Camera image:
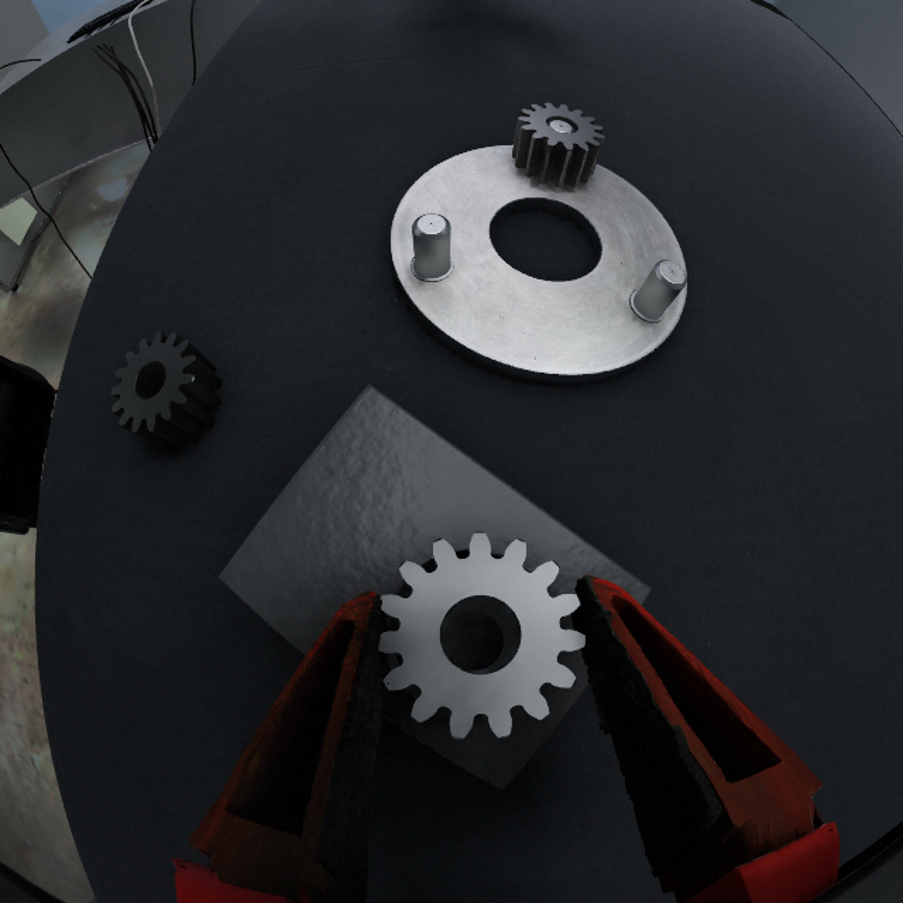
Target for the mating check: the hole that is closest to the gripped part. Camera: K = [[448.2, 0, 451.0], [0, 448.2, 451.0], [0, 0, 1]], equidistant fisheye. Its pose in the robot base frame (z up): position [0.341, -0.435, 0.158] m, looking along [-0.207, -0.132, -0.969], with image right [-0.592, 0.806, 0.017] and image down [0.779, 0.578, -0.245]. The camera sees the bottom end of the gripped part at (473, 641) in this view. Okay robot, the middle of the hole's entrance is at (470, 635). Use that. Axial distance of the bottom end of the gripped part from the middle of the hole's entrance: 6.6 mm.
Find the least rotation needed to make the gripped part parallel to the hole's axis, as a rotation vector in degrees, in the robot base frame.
[-8, 10, 0]
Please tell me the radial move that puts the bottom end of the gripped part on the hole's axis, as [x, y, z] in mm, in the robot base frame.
[-0.2, -0.3, 0.0]
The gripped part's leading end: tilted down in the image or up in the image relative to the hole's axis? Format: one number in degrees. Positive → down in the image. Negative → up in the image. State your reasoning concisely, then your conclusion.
Leading end at (473, 641)
20 mm back along its center line: (478, 636)
If it were straight, that would be at (479, 657)
The difference has a component of 20.9 px up in the image
At about 4.69 px/mm, that's 20.9 / 4.69 = 4.5 mm
Its back end leans asin(4.5 / 20) = 13° that way, so its leading end points down in the image
=> +13
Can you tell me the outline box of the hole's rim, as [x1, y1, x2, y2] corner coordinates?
[383, 548, 557, 716]
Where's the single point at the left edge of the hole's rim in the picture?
(381, 634)
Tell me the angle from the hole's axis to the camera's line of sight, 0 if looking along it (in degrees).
10°
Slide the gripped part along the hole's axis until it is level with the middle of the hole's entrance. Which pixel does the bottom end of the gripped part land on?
(471, 636)
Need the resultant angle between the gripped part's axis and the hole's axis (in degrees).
13°
